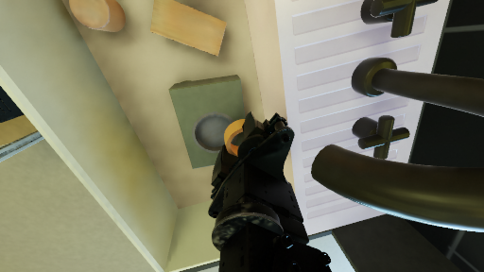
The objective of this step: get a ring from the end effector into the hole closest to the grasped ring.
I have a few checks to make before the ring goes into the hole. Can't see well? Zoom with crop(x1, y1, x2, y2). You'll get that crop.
crop(160, 60, 330, 230)
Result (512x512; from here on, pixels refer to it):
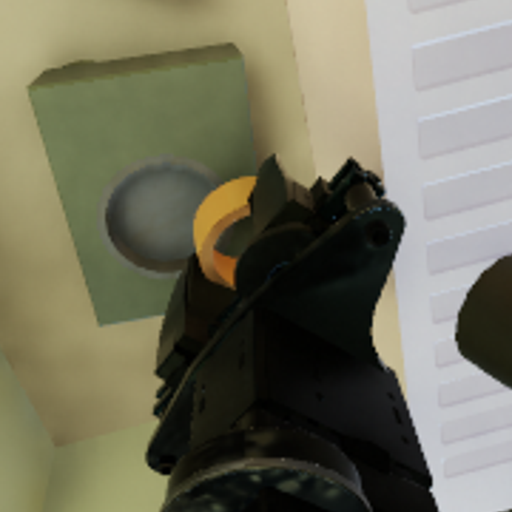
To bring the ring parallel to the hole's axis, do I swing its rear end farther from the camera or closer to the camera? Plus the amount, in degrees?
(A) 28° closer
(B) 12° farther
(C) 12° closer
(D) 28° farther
C
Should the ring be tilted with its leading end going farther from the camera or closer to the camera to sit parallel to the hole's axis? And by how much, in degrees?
farther, 12°
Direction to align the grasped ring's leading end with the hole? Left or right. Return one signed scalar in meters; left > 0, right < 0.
0.0292
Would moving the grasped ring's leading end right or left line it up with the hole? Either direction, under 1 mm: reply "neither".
left
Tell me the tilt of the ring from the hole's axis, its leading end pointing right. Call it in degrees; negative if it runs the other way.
-4
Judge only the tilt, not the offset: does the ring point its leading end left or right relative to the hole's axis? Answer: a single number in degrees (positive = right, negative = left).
-4
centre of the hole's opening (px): [167, 220]
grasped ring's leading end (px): [248, 224]
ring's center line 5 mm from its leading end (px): [252, 232]
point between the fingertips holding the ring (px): [253, 230]
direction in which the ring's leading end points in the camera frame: [-0.22, -0.59, 0.77]
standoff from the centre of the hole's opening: 0.0101 m
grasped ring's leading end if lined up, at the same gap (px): [167, 232]
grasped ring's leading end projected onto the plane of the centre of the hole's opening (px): [245, 212]
